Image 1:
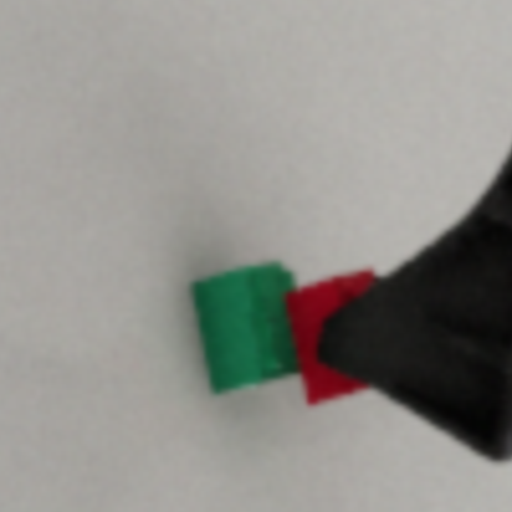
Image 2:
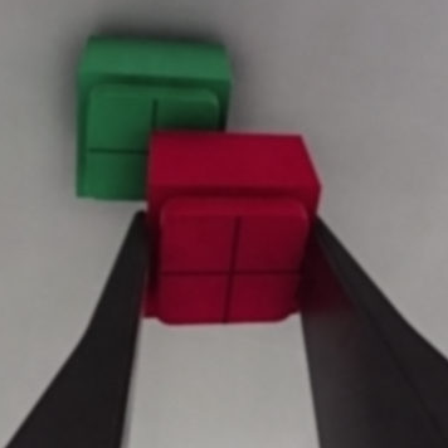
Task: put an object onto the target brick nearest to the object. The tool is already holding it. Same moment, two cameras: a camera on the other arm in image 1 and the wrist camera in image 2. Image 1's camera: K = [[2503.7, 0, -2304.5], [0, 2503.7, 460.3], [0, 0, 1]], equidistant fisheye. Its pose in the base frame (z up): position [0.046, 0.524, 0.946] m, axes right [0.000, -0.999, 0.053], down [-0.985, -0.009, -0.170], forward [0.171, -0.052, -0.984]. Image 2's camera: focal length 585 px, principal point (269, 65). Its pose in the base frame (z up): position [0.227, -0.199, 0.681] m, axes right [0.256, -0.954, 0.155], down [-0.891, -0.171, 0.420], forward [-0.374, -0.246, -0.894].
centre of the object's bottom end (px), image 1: (316, 344)
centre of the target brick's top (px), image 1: (285, 316)
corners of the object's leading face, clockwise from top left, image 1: (283, 293), (324, 284), (348, 393), (307, 406)
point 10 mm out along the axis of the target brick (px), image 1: (311, 309)
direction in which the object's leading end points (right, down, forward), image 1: [-0.04, 0.19, 0.98]
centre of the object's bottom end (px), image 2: (221, 194)
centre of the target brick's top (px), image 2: (151, 152)
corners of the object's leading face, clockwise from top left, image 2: (151, 129), (301, 134), (282, 251), (145, 252)
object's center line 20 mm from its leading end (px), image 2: (229, 257)
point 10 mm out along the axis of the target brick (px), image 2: (150, 180)
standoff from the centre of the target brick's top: 1.5 mm
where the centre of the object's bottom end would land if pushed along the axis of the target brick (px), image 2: (221, 190)
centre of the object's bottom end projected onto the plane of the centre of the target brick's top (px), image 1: (312, 345)
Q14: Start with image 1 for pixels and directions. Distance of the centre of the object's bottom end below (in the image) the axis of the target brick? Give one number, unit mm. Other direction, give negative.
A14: 9.7
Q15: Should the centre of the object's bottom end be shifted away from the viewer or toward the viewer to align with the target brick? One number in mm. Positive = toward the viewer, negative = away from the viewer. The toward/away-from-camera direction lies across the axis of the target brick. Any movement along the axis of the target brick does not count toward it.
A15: 15.5
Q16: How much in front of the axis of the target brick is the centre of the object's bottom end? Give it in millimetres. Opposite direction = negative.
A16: -15.5
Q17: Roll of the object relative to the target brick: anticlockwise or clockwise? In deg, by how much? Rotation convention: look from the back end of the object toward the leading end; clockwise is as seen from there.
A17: anticlockwise, 1.0°
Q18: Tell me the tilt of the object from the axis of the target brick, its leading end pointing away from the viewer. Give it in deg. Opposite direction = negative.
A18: 0.5
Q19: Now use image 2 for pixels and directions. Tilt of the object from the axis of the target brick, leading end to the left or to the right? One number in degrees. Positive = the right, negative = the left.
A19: 0.4
